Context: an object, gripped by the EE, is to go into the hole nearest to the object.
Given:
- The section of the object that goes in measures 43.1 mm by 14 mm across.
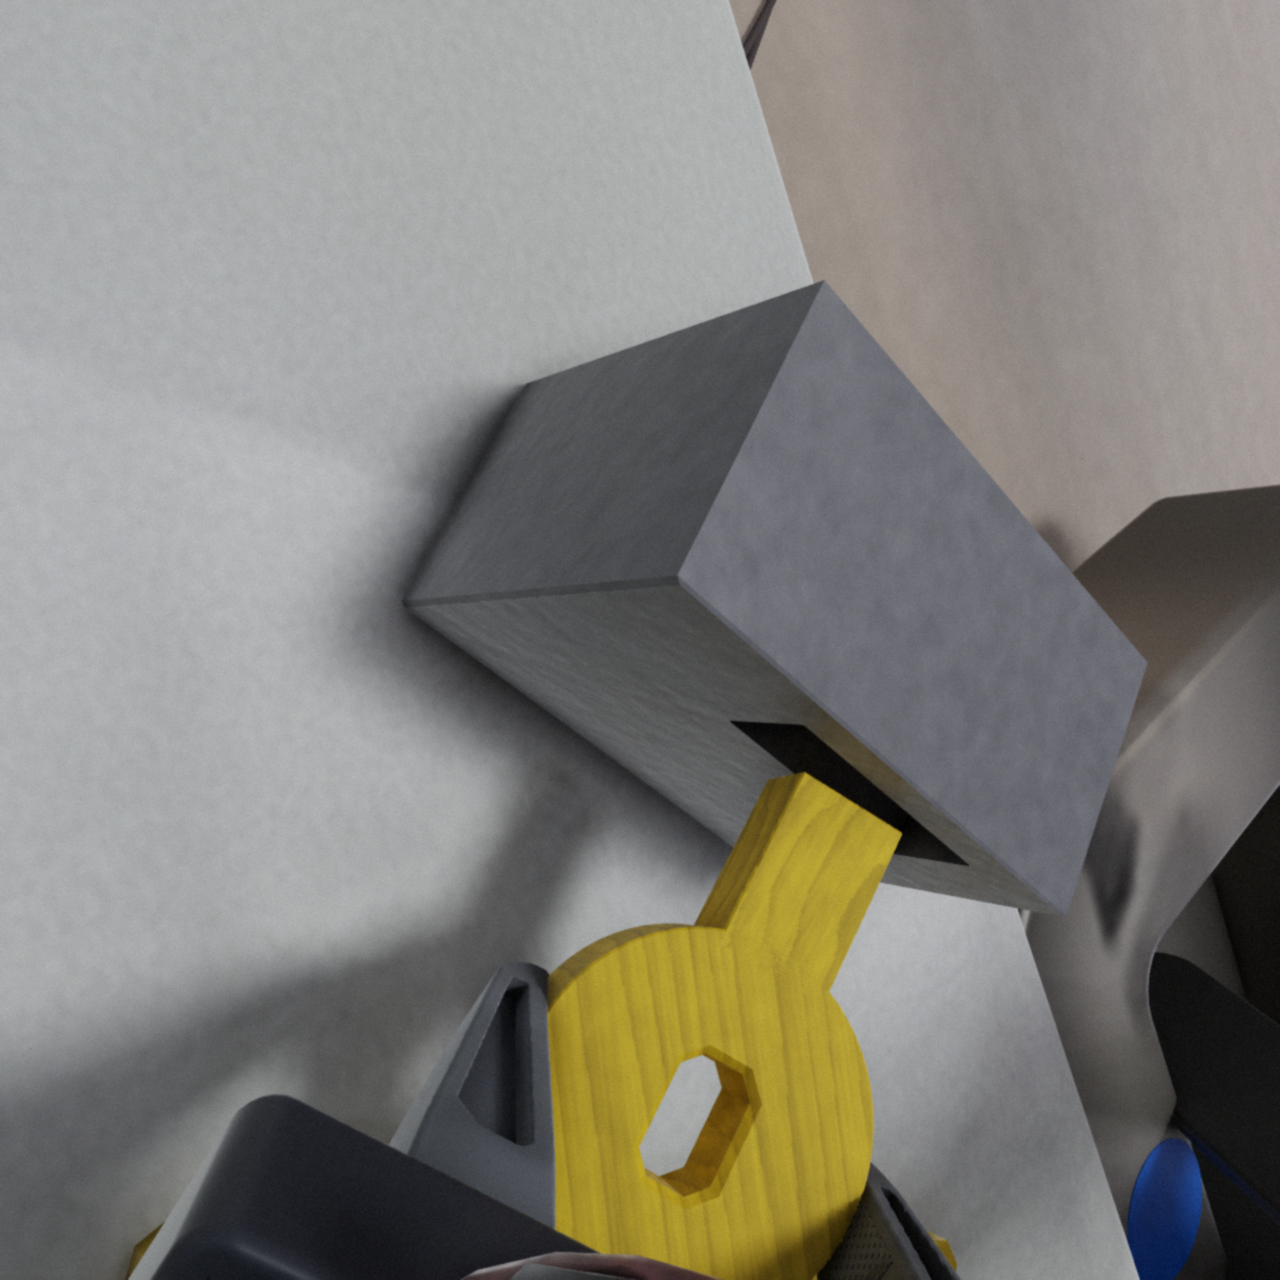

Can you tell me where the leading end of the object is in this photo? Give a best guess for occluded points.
(833, 804)

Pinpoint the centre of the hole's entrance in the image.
(853, 795)

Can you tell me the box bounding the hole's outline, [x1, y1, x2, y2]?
[728, 720, 970, 866]

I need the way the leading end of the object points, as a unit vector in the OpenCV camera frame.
[0.47, -0.83, 0.30]

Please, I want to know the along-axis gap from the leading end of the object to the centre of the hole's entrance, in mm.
3.6

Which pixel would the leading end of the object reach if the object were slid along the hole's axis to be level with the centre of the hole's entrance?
(842, 784)

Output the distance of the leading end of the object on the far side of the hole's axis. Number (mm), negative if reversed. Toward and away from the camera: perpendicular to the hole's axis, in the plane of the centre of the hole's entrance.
-3.2

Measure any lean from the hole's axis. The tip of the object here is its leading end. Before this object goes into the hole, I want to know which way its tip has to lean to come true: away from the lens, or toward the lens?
Away from the lens

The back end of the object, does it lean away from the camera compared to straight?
Yes

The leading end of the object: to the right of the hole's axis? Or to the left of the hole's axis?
Left

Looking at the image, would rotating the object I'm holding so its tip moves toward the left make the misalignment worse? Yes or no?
No

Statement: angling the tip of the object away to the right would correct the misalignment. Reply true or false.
false

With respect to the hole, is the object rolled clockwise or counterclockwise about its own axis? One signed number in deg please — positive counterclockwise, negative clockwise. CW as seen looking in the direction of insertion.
24
